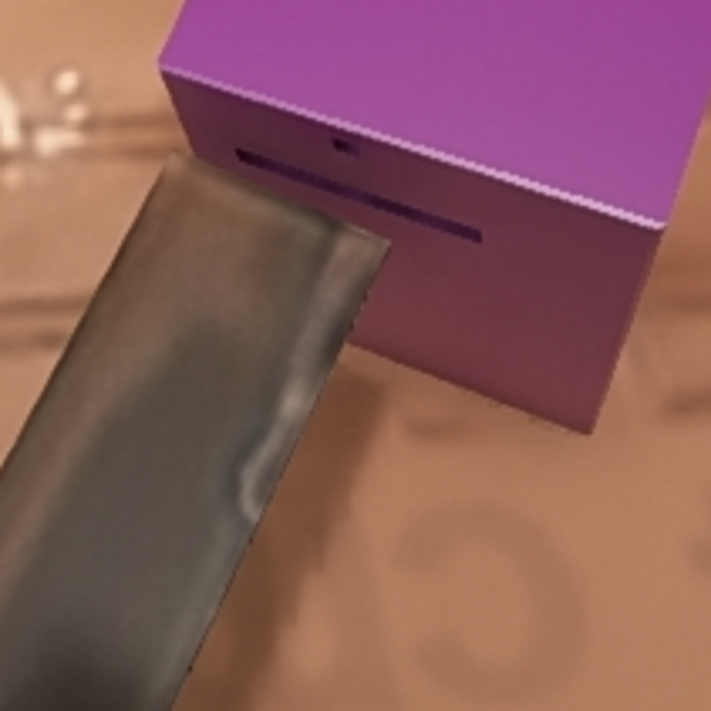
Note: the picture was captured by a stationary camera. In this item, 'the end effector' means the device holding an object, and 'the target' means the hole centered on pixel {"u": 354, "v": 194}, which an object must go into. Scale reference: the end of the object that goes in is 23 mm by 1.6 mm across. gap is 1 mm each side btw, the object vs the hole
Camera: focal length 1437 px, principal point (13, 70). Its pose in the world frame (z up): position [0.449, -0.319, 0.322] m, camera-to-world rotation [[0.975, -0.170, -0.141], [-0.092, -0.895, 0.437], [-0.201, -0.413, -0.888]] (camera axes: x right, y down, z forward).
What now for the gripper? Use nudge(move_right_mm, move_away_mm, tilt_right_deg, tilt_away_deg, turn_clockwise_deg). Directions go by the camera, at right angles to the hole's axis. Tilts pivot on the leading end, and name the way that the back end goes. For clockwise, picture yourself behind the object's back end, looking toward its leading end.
nudge(6.6, 2.6, 3, 1, -4)

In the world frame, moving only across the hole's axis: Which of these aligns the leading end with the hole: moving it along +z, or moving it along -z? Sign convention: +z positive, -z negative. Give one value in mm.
-3.5

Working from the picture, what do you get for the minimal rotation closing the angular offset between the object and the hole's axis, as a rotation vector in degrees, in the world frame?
[1, -1, 3]

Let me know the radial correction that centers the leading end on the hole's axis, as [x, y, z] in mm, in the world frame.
[5.2, -3.2, -3.5]
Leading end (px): (279, 195)
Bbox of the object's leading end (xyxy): [175, 147, 389, 245]
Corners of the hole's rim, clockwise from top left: (233, 147), (482, 231), (481, 244), (238, 161)
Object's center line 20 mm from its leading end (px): (186, 378)
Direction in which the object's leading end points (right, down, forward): [0.48, -0.82, 0.30]
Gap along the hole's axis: 3.9 mm
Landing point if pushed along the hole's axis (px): (294, 160)
